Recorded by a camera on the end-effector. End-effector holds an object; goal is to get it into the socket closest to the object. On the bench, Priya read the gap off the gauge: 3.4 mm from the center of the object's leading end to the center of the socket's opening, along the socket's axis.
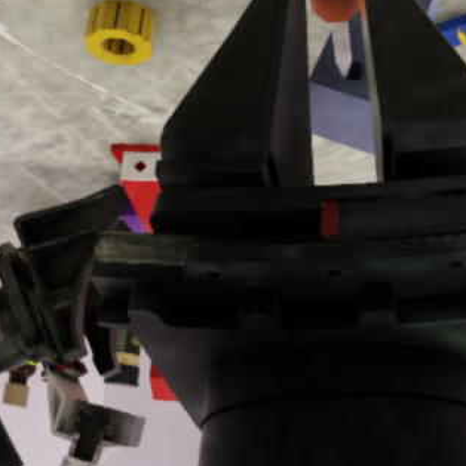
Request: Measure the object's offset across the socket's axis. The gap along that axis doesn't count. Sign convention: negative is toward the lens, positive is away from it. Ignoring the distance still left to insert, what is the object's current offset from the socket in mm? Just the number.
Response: -3

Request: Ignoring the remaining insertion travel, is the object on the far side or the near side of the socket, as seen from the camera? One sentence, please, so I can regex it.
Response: It is on the near side.

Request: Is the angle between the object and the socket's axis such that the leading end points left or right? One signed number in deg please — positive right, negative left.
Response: 4

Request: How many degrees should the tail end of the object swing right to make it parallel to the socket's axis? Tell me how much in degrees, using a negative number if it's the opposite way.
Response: 4
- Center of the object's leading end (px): (345,74)
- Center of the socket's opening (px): (353,71)
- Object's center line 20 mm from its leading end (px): (342,46)
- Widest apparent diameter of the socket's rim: 23 px
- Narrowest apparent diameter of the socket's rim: 19 px
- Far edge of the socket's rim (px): (354,61)
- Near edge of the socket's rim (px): (353,80)
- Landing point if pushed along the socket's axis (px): (344,79)
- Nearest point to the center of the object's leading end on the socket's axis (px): (354,65)
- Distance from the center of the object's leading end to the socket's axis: 4 mm
